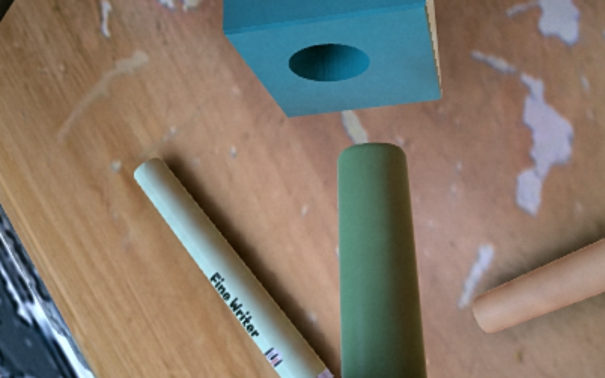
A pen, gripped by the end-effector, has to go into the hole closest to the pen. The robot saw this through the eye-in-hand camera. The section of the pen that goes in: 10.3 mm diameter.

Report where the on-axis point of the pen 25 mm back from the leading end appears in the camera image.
[382, 342]
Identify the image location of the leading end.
[371, 152]
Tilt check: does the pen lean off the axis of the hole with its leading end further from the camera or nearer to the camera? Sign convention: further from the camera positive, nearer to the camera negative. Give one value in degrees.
+1
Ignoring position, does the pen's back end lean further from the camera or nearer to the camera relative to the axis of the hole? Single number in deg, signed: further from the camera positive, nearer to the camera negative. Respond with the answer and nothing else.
-1
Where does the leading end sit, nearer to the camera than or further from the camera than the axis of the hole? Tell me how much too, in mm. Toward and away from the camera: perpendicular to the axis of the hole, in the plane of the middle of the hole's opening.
nearer, 2.1 mm
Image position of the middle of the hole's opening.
[329, 63]
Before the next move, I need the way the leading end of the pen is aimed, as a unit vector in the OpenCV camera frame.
[-0.05, -0.95, 0.30]
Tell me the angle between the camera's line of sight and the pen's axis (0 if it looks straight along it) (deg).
69°
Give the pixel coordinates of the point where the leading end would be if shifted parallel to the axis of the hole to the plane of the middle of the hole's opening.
[366, 55]
